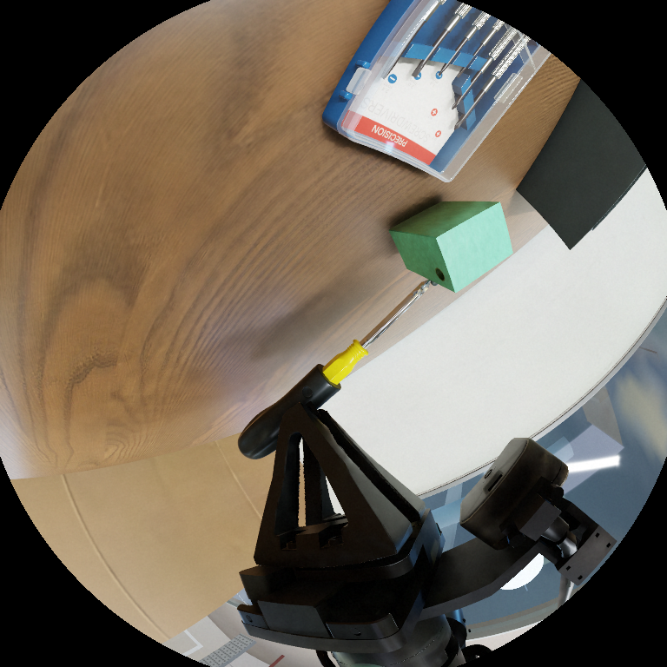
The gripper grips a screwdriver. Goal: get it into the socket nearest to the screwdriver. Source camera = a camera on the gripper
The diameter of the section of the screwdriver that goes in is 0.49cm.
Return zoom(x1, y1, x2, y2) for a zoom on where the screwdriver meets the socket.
zoom(370, 230, 470, 330)
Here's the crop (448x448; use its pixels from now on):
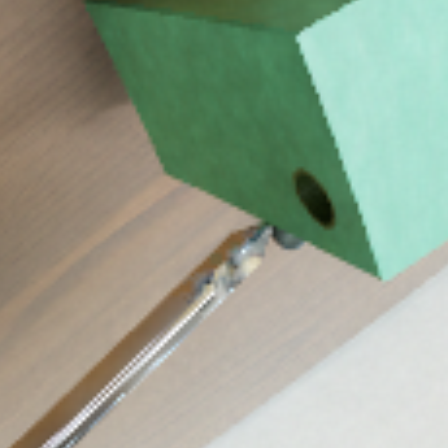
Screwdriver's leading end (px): (267, 226)
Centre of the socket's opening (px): (314, 199)
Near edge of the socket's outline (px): (324, 192)
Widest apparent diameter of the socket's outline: 59 px
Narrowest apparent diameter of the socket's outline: 23 px
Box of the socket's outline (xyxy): [296, 173, 333, 224]
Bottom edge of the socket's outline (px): (330, 224)
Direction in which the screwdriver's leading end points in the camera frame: [0.71, -0.69, -0.16]
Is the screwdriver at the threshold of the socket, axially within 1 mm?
No
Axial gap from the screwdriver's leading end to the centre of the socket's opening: 6.8 mm
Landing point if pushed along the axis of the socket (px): (313, 196)
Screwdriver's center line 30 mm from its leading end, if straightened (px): (46, 365)
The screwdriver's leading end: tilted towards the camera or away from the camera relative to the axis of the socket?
Towards
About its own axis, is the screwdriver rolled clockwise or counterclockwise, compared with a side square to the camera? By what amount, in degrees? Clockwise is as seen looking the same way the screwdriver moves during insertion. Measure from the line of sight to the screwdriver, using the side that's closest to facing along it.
Hard to tell from this view: probably between 41° clockwise and 1° counterclockwise. I'd look again from closer, or from another side.
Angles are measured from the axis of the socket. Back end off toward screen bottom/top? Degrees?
Toward screen bottom, 12°
